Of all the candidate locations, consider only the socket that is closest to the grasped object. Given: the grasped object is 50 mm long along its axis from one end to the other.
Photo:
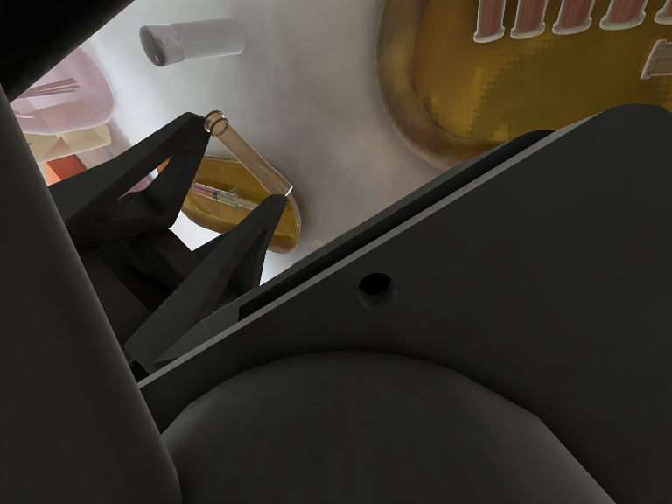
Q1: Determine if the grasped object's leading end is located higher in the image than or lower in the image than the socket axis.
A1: Lower
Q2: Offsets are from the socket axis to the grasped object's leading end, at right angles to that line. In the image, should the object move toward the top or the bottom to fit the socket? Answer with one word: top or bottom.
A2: top
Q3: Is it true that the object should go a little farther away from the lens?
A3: No
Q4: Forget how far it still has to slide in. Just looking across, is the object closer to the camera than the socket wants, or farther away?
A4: farther away
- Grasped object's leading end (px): (314, 240)
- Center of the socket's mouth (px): (284, 193)
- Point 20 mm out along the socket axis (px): (319, 226)
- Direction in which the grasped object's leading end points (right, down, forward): [-0.52, -0.85, -0.09]
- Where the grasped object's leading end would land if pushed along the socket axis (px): (278, 207)
